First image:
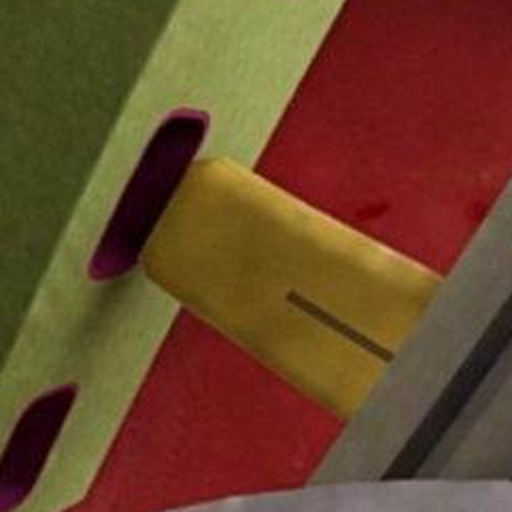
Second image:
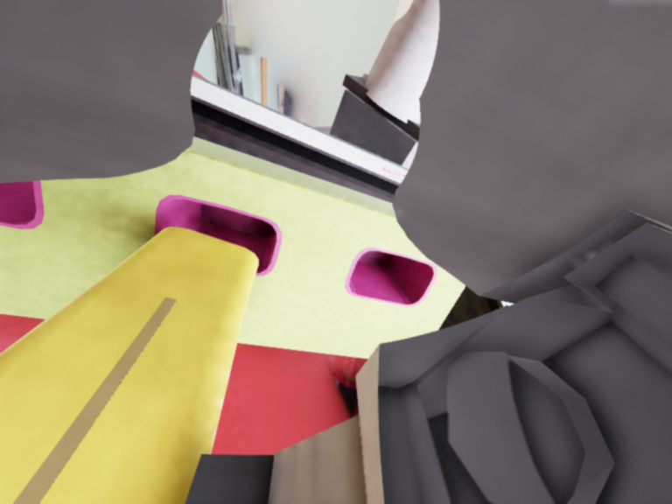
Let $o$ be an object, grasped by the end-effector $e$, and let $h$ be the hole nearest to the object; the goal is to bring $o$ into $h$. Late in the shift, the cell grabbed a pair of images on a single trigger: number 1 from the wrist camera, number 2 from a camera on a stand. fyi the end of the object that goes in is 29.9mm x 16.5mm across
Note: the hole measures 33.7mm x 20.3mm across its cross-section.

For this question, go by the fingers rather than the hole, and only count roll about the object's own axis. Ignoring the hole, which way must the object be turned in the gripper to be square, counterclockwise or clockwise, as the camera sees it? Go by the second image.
It must be turned counterclockwise in the gripper.
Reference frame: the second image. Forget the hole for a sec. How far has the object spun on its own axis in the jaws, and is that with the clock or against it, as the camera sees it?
8 degrees with the clock
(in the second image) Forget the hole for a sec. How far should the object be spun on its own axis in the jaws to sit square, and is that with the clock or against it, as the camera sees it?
8 degrees against the clock
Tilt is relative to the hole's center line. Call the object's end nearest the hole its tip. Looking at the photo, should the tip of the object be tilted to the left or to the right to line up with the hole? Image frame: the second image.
To the left.
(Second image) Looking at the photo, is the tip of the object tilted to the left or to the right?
To the right.
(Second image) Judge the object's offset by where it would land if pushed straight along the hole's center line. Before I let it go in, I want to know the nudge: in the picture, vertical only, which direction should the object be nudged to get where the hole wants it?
Up
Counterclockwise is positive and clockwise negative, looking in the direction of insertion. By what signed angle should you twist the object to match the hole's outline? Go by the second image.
+6°
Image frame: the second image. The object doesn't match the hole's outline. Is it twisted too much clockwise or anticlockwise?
clockwise
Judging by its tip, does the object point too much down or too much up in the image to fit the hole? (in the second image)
up
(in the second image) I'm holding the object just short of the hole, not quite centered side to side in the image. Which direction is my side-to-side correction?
Rightward.
